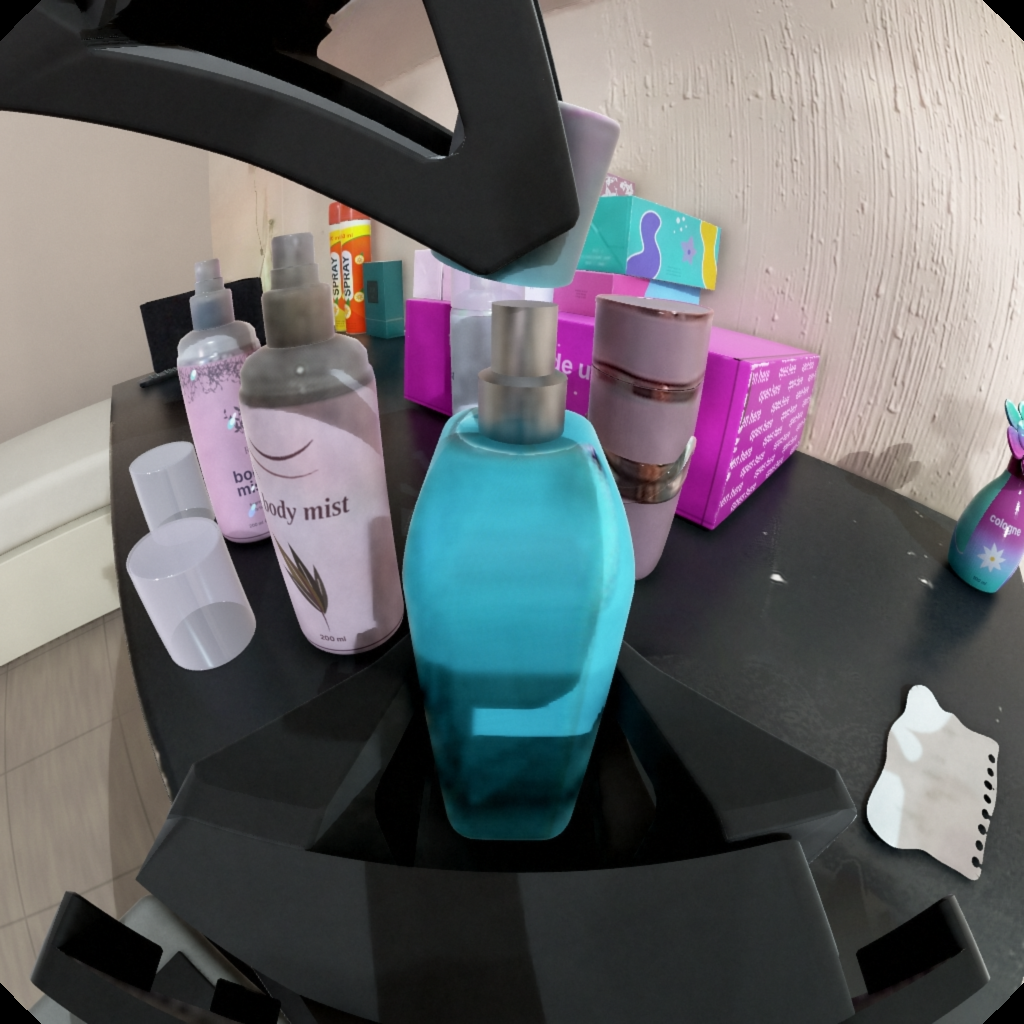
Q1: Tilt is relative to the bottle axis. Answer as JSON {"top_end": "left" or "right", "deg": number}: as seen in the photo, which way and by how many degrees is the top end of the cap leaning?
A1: {"top_end": "right", "deg": 12}
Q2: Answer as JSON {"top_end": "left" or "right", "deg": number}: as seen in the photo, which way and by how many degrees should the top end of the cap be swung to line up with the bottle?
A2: {"top_end": "left", "deg": 12}
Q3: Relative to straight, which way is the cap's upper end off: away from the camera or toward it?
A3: Its upper end is off toward the camera.
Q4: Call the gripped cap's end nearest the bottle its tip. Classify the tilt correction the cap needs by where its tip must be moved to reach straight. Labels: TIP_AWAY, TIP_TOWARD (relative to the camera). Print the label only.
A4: TIP_TOWARD
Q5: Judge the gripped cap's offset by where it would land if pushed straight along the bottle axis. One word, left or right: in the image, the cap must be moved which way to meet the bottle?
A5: right
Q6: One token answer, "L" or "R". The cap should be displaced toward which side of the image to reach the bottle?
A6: R
